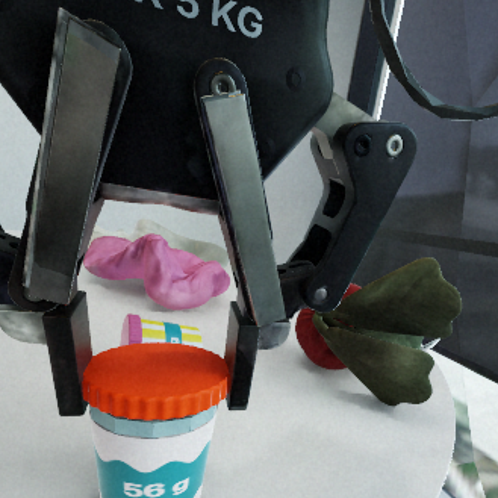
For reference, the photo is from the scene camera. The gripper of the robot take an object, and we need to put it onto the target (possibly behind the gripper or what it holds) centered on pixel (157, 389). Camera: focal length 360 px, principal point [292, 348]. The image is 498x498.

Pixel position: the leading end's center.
[160, 384]
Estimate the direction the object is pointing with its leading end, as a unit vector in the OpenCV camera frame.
[-0.13, 0.94, 0.33]
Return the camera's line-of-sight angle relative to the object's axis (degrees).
64
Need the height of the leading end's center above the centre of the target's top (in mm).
1.7
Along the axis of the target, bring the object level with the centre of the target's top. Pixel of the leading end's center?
[160, 388]
